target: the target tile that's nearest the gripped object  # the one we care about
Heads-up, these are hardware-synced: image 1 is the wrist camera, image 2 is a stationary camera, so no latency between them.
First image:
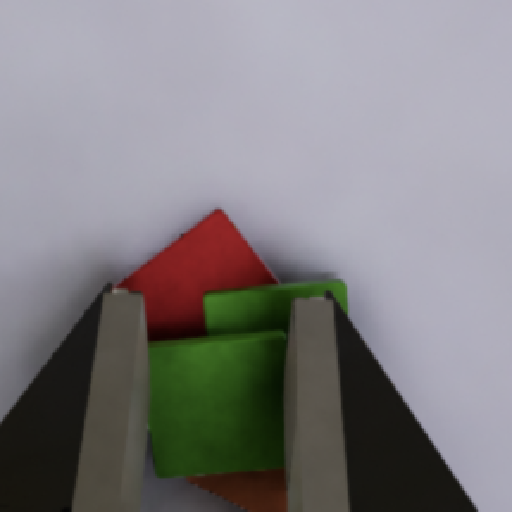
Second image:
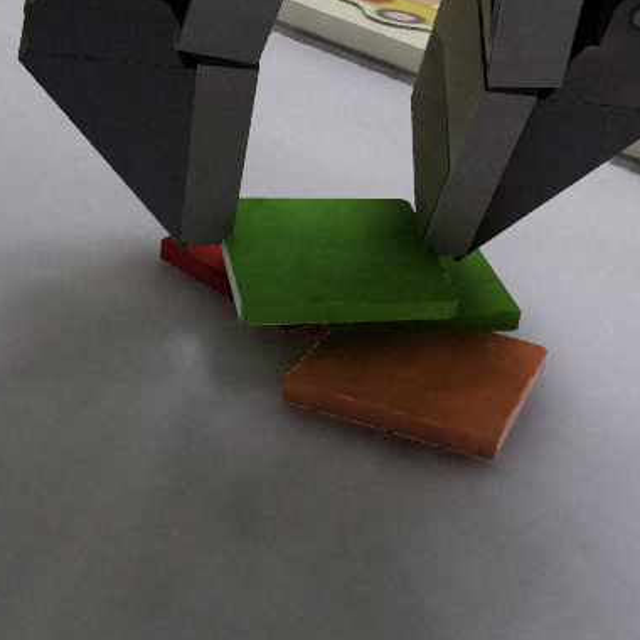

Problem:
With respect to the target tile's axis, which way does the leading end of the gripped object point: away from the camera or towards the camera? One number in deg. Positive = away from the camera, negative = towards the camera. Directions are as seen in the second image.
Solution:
6
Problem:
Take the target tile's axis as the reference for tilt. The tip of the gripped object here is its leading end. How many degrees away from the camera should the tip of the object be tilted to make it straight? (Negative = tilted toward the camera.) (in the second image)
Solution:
-6°
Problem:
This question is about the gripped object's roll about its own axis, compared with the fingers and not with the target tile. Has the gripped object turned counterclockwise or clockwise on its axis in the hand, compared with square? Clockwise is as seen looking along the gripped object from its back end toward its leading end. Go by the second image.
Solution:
counterclockwise
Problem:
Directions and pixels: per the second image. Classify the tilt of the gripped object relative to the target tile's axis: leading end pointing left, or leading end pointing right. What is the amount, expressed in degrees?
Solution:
1° right
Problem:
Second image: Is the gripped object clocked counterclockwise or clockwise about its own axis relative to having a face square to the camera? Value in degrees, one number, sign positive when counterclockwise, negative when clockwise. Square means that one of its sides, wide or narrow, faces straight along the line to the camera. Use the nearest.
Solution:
15
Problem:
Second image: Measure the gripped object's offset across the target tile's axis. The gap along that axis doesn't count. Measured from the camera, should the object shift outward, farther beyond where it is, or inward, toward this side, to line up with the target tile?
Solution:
Outward
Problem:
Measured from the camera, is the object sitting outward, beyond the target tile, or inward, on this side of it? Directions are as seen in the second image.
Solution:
Inward
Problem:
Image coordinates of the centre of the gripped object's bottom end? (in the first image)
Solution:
[219, 401]
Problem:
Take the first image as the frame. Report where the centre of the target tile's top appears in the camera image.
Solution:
[279, 357]
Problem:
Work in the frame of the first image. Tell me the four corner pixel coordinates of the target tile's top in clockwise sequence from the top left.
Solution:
[202, 294], [347, 281], [355, 418], [214, 430]
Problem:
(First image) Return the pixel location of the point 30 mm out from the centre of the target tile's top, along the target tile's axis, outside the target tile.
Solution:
[295, 428]
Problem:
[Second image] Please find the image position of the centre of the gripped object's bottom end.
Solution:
[331, 266]
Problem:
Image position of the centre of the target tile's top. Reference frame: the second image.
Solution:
[404, 266]
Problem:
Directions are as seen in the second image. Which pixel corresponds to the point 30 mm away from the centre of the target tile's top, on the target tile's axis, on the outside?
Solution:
[441, 53]
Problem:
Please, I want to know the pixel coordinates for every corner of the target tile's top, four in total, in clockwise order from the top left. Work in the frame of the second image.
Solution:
[291, 223], [469, 231], [525, 312], [326, 309]
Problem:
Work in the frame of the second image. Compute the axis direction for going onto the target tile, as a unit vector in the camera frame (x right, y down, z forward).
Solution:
[-0.21, 0.92, 0.32]
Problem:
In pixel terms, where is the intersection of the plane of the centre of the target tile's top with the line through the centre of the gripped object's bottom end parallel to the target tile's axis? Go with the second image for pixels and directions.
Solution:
[328, 285]
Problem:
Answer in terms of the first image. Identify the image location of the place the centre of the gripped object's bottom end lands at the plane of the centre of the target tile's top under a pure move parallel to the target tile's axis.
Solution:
[219, 395]
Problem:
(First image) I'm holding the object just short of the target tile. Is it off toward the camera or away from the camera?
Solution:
It's off away from the camera.
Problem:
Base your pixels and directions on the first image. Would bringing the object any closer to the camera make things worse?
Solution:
No
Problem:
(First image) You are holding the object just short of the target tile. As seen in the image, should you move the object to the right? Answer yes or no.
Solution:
Yes
